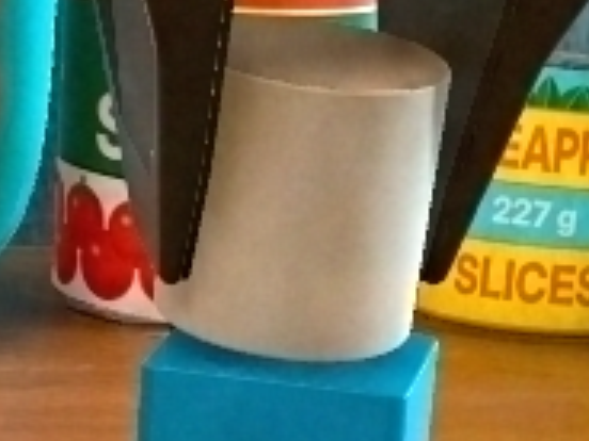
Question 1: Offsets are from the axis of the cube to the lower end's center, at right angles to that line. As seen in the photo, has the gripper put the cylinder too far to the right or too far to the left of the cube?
It has put it too far to the left.

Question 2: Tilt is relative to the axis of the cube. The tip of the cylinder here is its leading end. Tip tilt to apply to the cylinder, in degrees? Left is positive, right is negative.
-3°

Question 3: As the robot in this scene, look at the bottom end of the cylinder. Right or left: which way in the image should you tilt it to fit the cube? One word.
right

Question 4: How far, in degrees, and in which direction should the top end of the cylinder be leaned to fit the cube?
3° to the left

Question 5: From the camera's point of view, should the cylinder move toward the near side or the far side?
Toward the near side.

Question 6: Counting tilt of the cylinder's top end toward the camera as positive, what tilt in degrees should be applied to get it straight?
-7°
